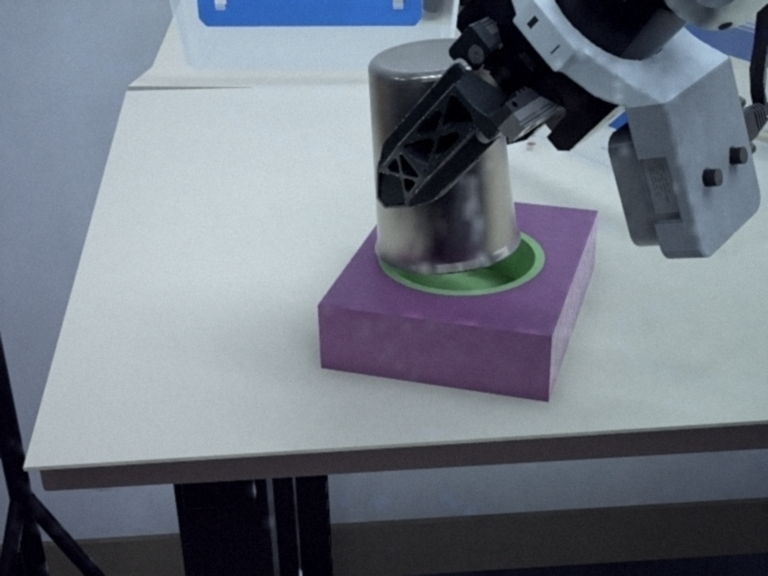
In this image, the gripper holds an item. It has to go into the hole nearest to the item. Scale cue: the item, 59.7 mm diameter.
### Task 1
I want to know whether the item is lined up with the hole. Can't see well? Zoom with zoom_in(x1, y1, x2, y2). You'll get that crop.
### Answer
zoom_in(290, 30, 690, 430)
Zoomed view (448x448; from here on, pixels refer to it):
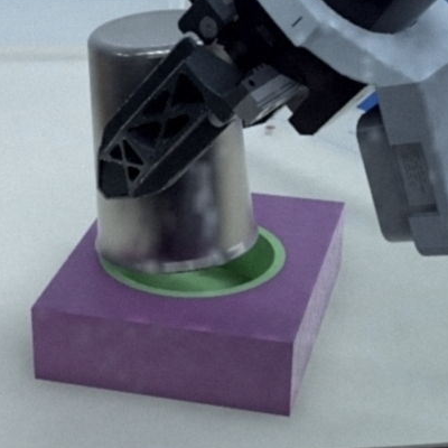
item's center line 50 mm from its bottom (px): x=165, y=107
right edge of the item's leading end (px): x=258, y=231
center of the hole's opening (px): x=191, y=252
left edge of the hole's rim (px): x=109, y=252
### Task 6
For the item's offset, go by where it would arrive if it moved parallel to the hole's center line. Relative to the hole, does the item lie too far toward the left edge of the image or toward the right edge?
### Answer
It lies too far toward the left edge.
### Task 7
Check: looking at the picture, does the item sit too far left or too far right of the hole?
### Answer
Too far left
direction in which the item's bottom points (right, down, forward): [0.11, 0.89, 0.45]
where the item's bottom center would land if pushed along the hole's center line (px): x=176, y=251
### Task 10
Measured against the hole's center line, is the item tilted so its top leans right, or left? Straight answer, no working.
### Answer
left
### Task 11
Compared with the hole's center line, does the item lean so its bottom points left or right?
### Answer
right
